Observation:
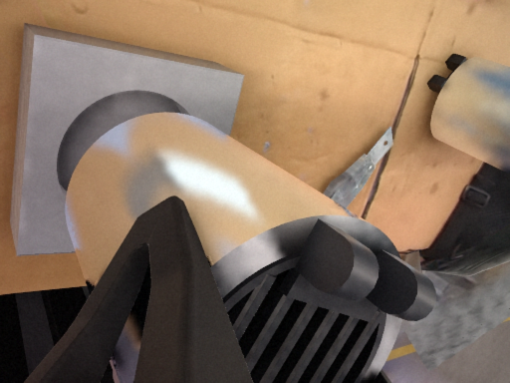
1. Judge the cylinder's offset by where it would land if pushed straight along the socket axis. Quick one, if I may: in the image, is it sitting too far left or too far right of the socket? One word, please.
left
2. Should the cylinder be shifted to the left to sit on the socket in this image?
No
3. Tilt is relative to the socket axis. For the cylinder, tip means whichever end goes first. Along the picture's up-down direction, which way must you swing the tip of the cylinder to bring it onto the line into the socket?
Upward
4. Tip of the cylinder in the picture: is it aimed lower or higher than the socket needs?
lower
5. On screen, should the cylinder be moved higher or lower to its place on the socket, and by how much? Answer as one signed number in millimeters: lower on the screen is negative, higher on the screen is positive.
-6.4 mm
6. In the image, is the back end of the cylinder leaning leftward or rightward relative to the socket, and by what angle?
Leftward, 1.7°
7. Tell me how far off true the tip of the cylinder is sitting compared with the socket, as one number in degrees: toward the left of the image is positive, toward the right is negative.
-1.7°
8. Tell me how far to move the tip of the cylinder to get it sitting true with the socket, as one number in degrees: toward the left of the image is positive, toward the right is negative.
1.7°
